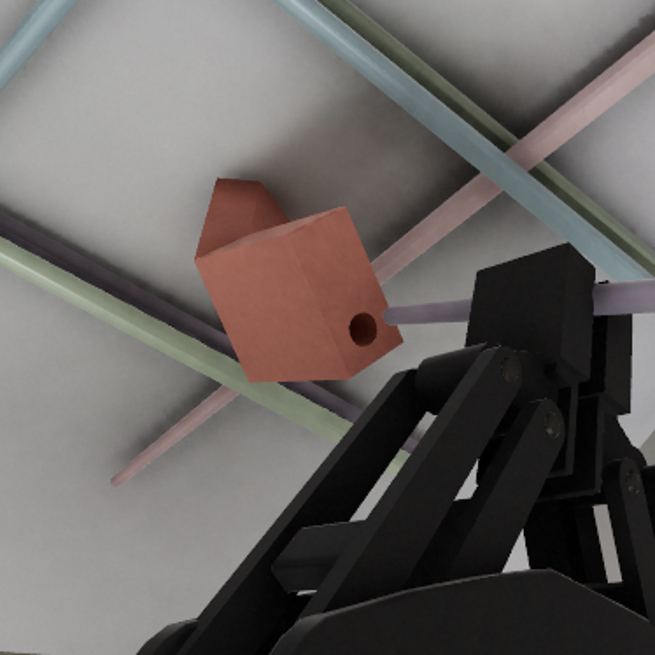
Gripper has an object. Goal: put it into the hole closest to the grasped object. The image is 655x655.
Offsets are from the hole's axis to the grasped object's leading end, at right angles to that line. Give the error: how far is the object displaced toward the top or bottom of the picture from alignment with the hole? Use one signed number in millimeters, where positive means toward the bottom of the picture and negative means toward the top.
-2.0 mm
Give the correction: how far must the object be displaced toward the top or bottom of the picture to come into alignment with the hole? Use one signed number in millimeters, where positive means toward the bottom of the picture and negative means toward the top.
+2.0 mm
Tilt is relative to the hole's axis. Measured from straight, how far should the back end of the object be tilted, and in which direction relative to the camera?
6.3°, toward the camera
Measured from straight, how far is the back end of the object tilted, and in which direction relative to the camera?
6.3°, away from the camera
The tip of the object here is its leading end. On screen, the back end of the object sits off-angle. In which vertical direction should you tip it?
Up
